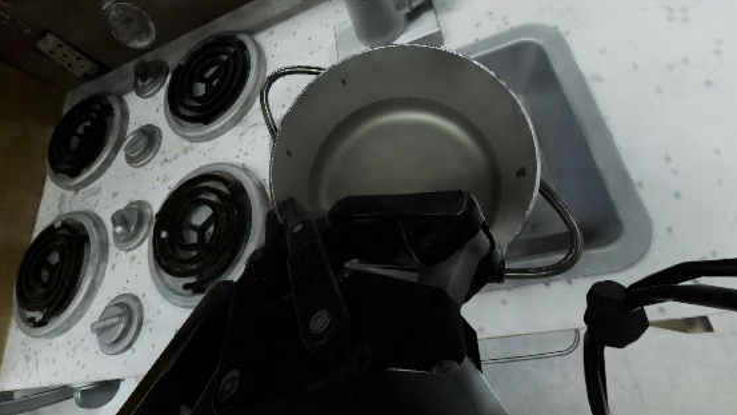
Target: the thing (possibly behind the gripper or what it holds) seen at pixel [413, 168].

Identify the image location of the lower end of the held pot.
(401, 189)
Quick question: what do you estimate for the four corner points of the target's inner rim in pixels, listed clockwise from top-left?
(281, 123), (539, 32), (630, 242), (290, 300)
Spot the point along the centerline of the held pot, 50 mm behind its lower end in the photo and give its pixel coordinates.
(397, 165)
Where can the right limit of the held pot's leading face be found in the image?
(484, 184)
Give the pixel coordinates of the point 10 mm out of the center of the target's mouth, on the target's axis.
(410, 163)
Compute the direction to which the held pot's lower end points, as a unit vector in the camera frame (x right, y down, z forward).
[0.16, 0.27, 0.95]
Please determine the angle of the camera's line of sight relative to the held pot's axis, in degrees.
15 degrees
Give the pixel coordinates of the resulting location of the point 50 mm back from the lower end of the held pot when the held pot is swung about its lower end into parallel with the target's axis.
(377, 162)
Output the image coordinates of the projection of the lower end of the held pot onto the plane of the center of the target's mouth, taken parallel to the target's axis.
(412, 201)
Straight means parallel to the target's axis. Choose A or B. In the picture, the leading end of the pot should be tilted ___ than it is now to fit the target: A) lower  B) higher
A
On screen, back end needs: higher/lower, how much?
Higher, 3°
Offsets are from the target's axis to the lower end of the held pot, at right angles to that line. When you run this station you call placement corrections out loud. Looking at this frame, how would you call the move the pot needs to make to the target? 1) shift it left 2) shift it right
2
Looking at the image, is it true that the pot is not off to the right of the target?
Yes
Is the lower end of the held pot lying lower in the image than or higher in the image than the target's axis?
lower
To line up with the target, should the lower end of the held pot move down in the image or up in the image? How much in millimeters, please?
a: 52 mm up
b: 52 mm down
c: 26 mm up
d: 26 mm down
c
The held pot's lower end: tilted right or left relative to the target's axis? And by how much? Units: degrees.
left, 12 degrees
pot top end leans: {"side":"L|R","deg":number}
{"side":"R","deg":12}
